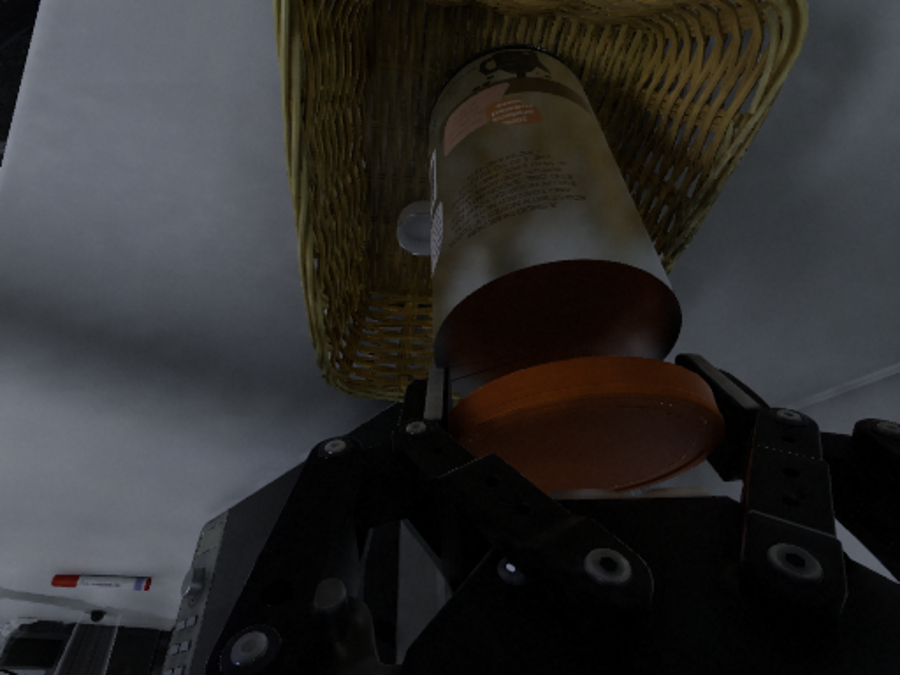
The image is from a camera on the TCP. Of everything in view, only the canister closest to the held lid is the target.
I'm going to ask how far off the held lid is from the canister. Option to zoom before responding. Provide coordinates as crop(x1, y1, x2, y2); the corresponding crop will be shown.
crop(340, 130, 860, 650)
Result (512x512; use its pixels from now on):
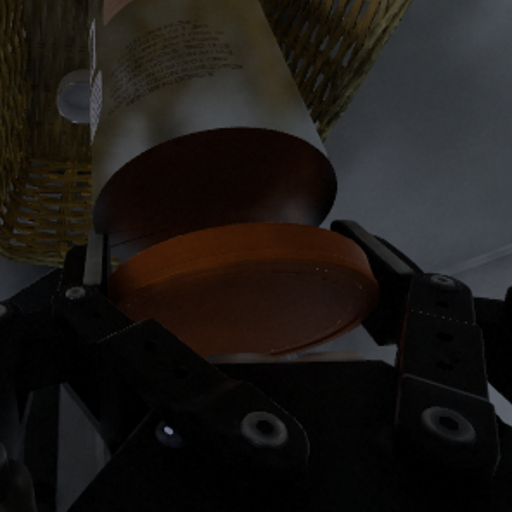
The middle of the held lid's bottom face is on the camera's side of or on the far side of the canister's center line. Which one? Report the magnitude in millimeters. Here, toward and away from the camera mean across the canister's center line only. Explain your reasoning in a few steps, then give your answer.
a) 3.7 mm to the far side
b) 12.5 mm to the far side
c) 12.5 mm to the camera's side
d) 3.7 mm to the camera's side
Leading end at (229, 292), canister at (211, 216)
Gap along the axis ≈ 19.6 mm
Pushed straight on, it lands at (217, 238)
Its miss has a component of 22.7 px away from the camera
Scale that way ≈ 1.81 px/mm
Offset = 22.7 / 1.81 = 12.5 mm
So: b
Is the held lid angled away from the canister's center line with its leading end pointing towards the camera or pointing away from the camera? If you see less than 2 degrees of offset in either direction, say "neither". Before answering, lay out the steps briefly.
If it were straight, the held lid would be seen about 63° from end-on
It's seen about 66° from end-on
Its rear end leans 66 - 63 = 3° away from the camera, so its leading end points towards the camera
So: Towards
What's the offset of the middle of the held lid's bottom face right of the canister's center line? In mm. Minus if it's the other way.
+0.4
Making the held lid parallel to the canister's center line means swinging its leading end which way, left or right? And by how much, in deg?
1 degree left
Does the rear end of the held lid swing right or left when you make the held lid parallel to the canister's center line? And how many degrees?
1 degree right
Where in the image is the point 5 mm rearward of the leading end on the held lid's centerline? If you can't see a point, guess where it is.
(232, 308)
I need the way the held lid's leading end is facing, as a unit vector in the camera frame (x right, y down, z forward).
[-0.03, -0.81, 0.59]
